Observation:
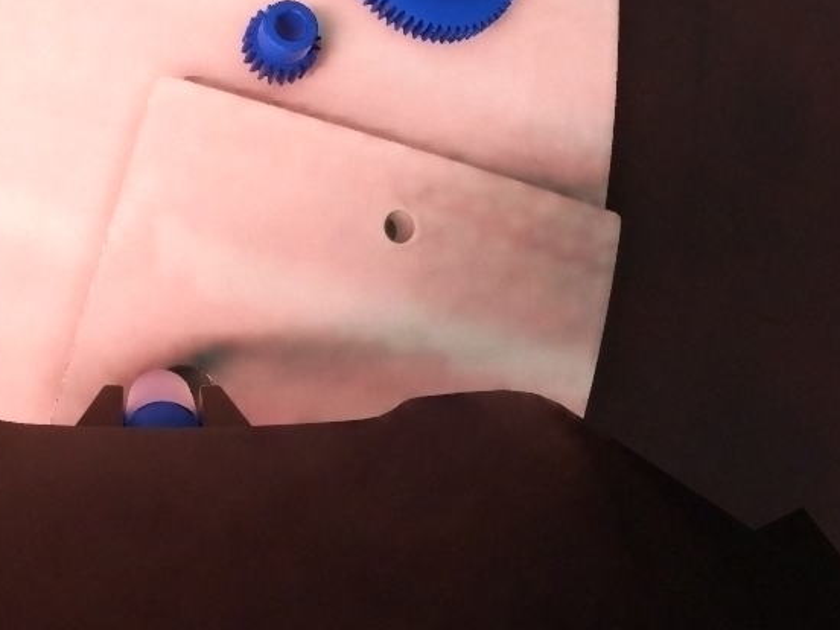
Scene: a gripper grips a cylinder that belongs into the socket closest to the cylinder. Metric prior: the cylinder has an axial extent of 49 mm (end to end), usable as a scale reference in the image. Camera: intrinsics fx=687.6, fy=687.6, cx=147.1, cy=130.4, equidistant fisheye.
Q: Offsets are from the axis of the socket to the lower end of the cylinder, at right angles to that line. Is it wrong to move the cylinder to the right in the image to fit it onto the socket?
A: No
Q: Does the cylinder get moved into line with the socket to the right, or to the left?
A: right
